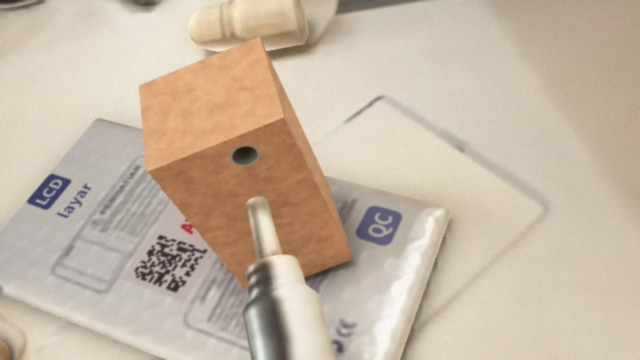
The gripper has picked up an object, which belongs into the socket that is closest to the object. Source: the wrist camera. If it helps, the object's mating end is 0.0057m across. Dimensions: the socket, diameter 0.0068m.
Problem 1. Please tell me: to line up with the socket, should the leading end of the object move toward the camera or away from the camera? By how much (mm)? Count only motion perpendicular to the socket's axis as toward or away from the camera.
away, 4.4 mm
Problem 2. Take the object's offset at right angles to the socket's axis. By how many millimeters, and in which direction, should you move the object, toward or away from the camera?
4.4 mm away from the camera
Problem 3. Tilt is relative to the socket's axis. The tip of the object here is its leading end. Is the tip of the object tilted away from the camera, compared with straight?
No
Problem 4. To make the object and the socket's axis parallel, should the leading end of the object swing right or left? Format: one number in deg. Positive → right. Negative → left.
0
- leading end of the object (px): (256, 201)
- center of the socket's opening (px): (244, 155)
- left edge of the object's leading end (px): (246, 204)
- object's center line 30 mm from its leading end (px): (284, 321)
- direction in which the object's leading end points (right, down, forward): [-0.25, -0.84, 0.49]
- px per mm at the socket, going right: 3.8
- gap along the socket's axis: 19.9 mm
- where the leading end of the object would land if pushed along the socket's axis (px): (243, 143)
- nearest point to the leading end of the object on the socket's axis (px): (258, 213)
